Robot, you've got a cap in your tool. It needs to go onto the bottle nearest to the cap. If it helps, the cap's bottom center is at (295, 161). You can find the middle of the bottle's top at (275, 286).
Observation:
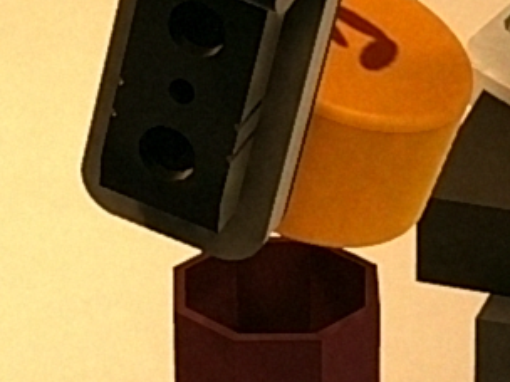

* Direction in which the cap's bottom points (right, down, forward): [-0.29, 0.76, 0.58]
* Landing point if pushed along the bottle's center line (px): (295, 291)
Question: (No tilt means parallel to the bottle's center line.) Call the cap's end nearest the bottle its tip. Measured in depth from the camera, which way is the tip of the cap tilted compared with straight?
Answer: Away from the camera
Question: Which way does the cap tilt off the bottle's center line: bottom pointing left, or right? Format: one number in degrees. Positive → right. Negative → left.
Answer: -20
